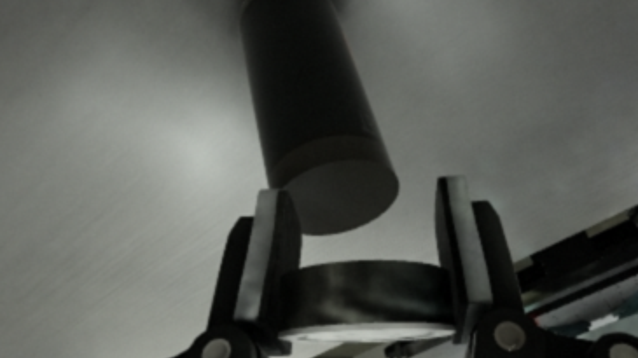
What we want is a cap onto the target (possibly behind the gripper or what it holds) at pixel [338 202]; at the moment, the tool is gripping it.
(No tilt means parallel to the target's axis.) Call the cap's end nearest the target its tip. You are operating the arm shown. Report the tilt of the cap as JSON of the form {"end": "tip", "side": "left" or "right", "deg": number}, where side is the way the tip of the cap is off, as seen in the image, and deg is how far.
{"end": "tip", "side": "right", "deg": 14}
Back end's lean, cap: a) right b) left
b
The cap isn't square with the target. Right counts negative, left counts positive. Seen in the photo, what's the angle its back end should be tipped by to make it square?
-14°
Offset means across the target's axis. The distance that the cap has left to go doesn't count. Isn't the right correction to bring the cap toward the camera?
No
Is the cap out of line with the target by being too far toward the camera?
Yes
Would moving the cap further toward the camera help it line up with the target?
No
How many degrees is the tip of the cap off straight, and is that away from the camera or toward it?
10°, toward the camera
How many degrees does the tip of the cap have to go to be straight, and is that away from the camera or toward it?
10°, away from the camera
